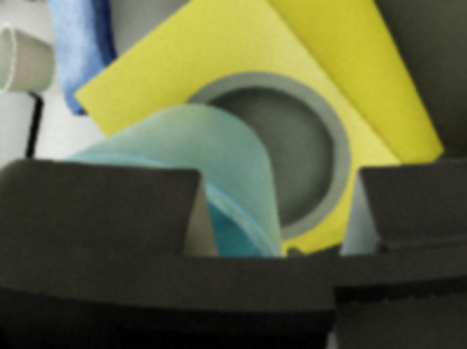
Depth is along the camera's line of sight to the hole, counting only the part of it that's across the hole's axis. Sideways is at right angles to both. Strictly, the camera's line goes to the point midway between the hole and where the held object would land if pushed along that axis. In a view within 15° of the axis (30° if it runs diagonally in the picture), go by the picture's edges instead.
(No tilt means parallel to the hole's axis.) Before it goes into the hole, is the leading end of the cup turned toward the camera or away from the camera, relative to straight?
toward
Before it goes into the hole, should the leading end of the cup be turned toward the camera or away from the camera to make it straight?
away
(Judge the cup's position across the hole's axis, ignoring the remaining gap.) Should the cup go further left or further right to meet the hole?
right
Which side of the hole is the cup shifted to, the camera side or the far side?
The far side, 11 mm.
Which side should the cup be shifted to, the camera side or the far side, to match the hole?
The camera side, 11 mm.
